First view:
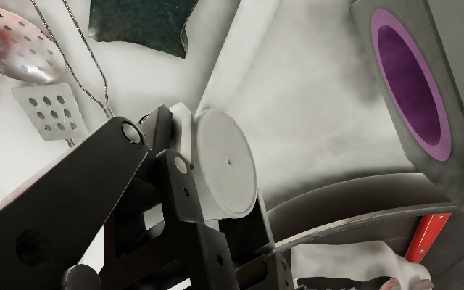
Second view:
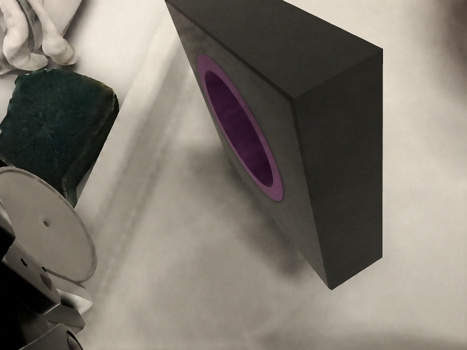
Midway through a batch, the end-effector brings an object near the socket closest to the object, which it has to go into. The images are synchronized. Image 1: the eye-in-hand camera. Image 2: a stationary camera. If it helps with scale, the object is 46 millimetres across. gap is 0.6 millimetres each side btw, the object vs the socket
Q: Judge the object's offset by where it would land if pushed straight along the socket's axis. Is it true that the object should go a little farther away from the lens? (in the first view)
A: Yes
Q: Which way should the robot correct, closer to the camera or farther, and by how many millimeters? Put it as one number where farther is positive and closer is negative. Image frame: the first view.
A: +4.9 mm
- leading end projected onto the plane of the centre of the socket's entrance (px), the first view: (409, 86)
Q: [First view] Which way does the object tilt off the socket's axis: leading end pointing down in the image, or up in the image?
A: down
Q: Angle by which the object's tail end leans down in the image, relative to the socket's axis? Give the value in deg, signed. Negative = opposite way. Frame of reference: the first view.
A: -5
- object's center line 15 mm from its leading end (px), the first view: (201, 169)
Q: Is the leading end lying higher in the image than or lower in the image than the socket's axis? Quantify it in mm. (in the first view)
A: lower, 0.6 mm
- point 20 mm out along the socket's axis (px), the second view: (189, 157)
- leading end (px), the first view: (231, 160)
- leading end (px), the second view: (49, 221)
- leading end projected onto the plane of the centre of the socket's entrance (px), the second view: (233, 119)
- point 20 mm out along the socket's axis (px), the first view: (351, 108)
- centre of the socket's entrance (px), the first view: (405, 86)
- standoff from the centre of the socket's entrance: 70.8 mm
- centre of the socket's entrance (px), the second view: (237, 130)
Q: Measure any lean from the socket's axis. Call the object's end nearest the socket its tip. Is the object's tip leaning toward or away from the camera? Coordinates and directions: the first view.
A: It's leaning toward the camera.
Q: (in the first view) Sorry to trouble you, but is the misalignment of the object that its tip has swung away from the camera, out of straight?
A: No
